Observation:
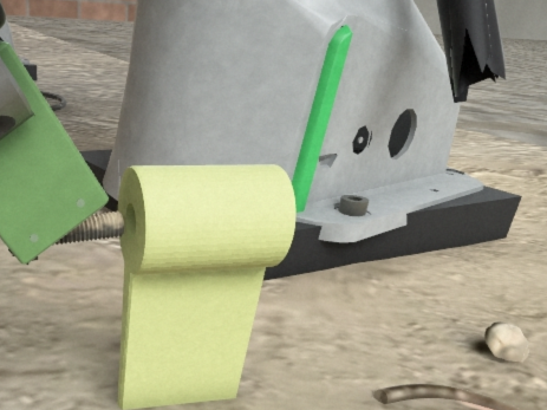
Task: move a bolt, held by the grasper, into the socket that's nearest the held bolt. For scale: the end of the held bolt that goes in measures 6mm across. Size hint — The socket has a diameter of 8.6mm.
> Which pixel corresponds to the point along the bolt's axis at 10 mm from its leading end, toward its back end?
(79, 228)
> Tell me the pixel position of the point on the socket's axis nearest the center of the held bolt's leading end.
(121, 222)
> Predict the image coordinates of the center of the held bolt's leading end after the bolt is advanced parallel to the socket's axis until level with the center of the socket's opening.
(130, 223)
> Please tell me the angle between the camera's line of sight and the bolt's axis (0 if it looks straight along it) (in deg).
76
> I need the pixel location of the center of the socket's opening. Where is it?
(130, 221)
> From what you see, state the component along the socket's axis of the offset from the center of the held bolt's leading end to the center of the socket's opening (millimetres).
2.2
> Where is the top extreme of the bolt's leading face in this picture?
(119, 210)
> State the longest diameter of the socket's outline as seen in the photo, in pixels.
38
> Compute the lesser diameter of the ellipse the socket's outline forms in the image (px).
10
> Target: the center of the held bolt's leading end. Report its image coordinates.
(121, 223)
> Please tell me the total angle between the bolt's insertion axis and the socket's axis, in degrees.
5
